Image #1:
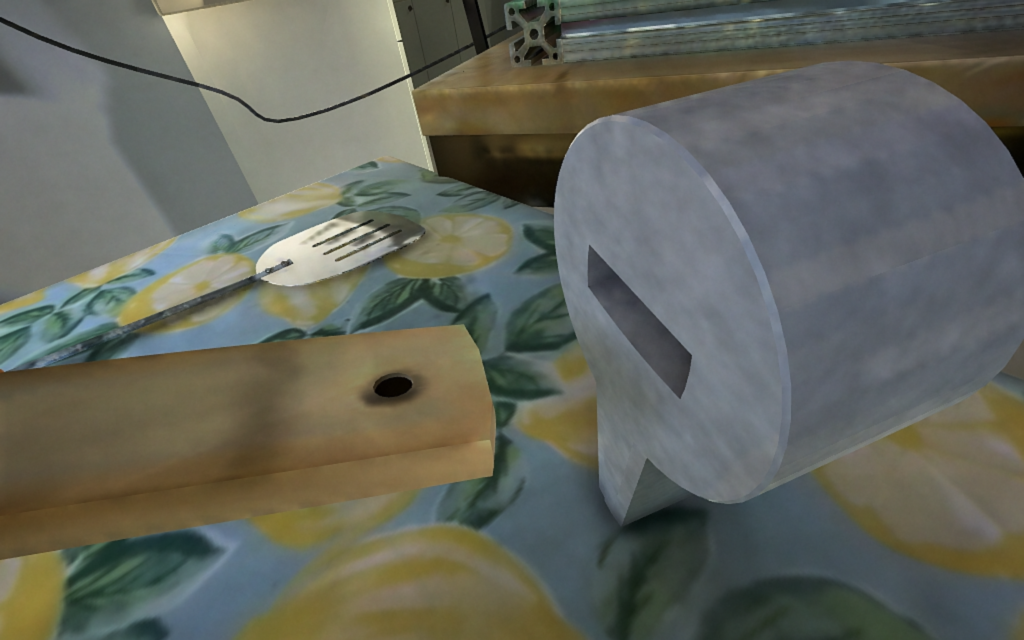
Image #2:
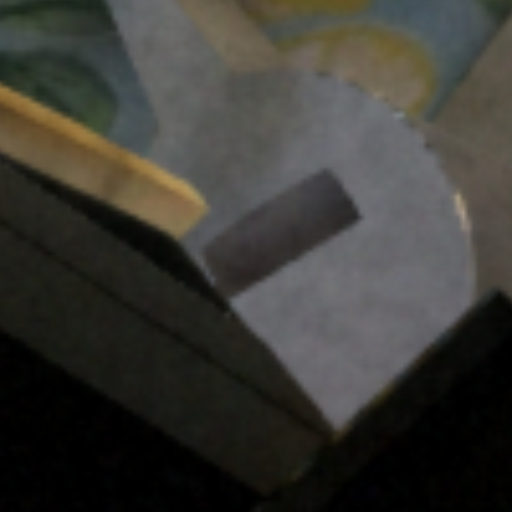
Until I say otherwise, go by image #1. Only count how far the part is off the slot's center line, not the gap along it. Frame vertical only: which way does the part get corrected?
Toward the top

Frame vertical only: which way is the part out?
Toward the bottom

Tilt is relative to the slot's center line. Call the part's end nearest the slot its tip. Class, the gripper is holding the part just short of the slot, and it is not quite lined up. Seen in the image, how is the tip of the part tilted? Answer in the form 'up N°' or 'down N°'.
down 11.9°

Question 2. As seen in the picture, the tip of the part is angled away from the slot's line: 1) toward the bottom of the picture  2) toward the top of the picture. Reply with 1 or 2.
1

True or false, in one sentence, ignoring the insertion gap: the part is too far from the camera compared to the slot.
False, it is not too far from the camera.

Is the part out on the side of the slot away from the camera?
No
